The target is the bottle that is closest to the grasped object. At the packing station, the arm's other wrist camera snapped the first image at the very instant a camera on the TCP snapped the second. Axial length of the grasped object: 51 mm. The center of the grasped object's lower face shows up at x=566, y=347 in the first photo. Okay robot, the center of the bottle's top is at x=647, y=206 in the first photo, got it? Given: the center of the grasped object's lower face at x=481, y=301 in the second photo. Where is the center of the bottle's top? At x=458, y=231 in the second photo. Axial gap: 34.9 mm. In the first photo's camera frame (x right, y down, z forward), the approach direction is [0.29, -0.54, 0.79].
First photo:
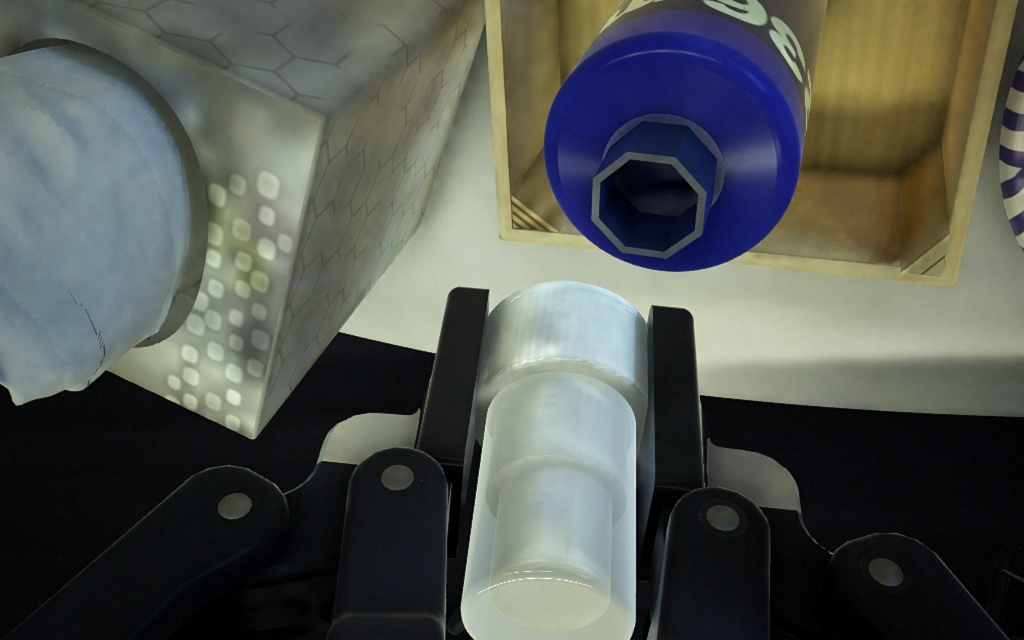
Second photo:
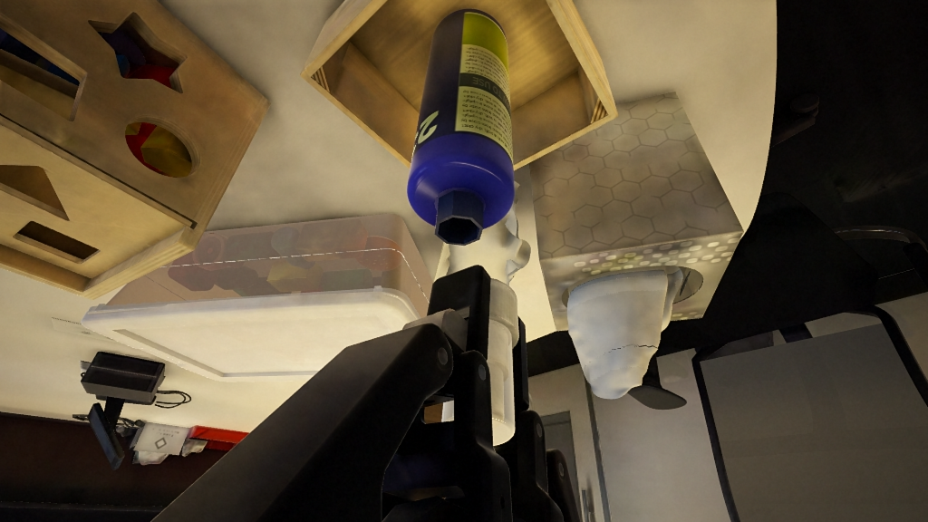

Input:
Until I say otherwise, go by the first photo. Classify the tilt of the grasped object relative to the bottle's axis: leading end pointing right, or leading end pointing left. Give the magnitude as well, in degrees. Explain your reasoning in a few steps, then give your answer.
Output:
Leading end at x=566, y=347
50 mm back along its center line: x=547, y=618
If it were straight, that would be at x=463, y=575
The difference has a component of 94.7 px right
At about 8.13 px/mm, that's 94.7 / 8.13 = 11.6 mm
Its rear end leans asin(11.6 / 50) = 13° that way, so its leading end points left
=> 13 deg left
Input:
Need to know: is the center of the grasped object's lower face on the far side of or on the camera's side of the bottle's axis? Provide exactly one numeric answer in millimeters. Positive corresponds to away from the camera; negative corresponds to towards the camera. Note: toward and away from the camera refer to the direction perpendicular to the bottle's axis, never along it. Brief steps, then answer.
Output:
The first photo: leading end at x=566, y=347, bottle at x=647, y=206
The second photo: leading end at x=481, y=301, bottle at x=458, y=231
Let g be the gap along the axis, d the offset away from the first photo's camera, and s the offset to the right in the first photo
s ≈ -3.0 mm
In the first photo it looks 25.6 mm out along the axis: 0.48 g + 0.88 d + 0.01 s = 25.6
In the second photo it looks 27.0 mm out along the axis: 0.79 g - 0.22 d - 0.58 s = 27.0
Solving: g = 34.8 mm, d = 10.1 mm
=> 10.1
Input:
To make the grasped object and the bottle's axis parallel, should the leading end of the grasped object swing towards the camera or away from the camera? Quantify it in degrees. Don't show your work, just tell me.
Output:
3 deg away
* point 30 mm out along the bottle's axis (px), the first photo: x=611, y=291
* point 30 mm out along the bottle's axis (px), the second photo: x=455, y=290
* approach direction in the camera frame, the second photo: [0.03, -0.83, 0.56]
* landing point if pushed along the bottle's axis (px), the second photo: x=482, y=231
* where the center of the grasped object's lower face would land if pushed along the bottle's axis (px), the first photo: x=612, y=243
